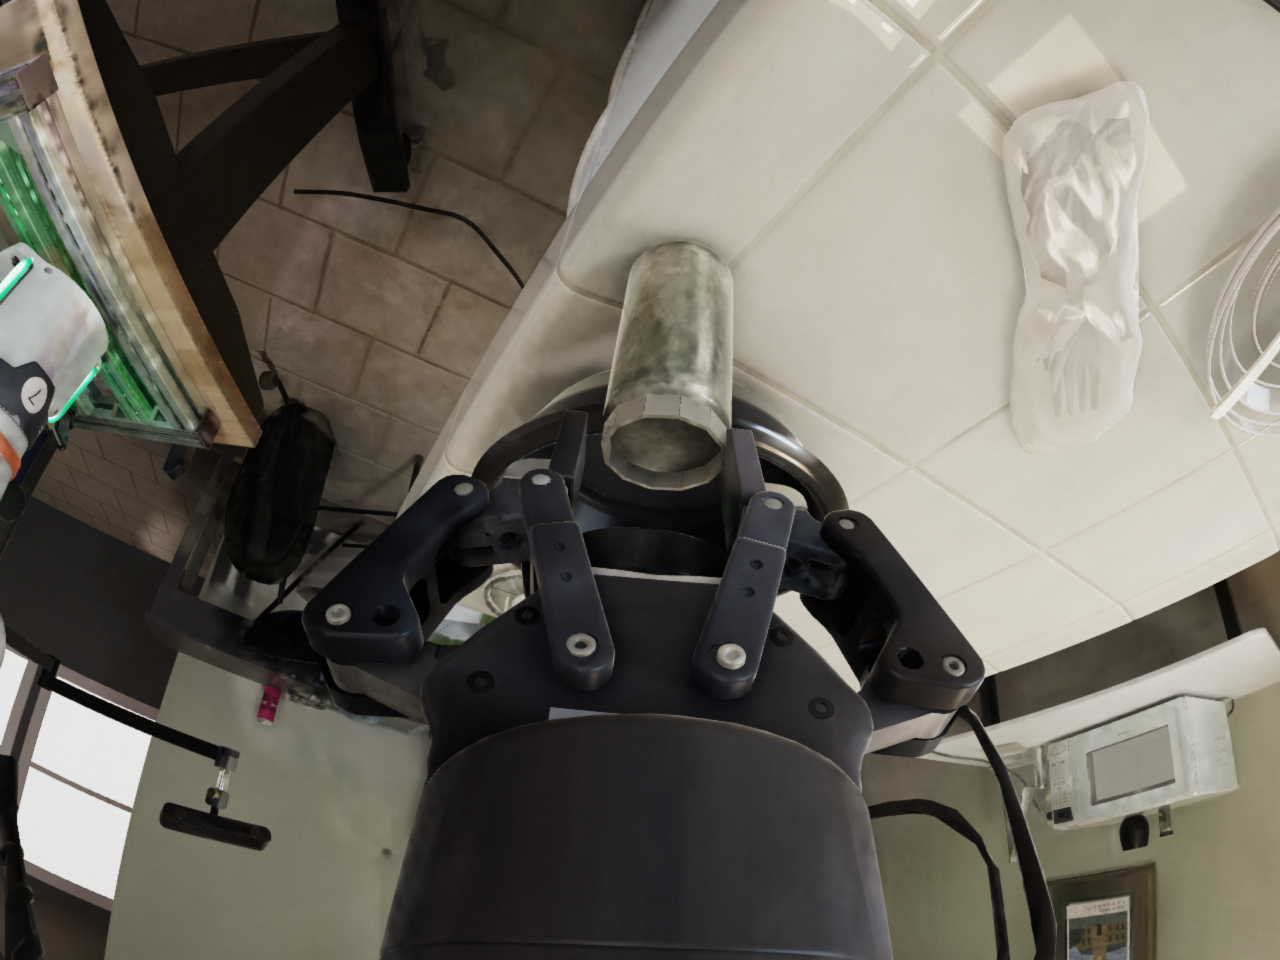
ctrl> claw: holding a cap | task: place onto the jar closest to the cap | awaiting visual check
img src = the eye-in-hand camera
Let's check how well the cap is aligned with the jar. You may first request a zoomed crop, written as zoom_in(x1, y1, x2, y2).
zoom_in(540, 380, 890, 730)
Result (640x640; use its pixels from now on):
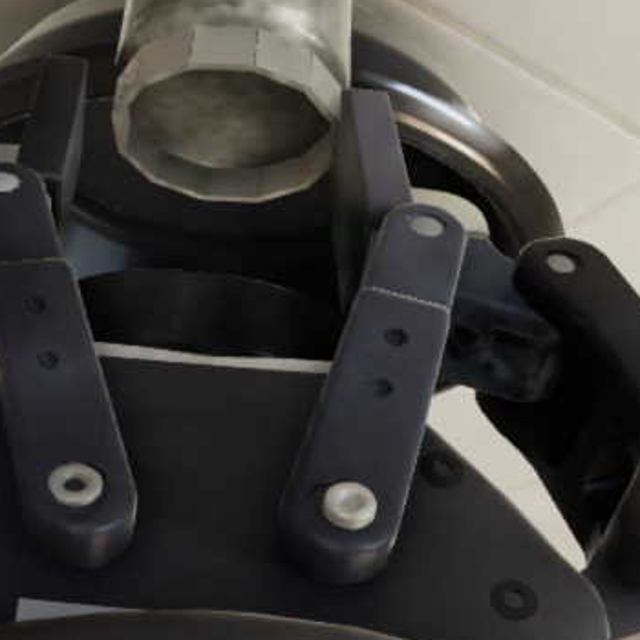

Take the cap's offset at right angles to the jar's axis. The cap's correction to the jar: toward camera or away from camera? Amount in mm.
Away from camera, 2.9 mm.

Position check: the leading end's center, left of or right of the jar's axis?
Left

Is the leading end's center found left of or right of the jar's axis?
Left

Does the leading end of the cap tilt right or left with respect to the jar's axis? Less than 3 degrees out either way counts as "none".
none

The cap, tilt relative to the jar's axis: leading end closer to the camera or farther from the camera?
Closer

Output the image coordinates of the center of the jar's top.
(226, 137)

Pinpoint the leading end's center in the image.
(197, 325)

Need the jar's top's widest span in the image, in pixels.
229

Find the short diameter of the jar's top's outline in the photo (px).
138

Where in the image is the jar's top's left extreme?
(111, 126)

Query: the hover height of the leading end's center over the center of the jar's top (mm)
37.1

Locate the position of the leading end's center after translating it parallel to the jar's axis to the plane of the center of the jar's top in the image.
(217, 126)
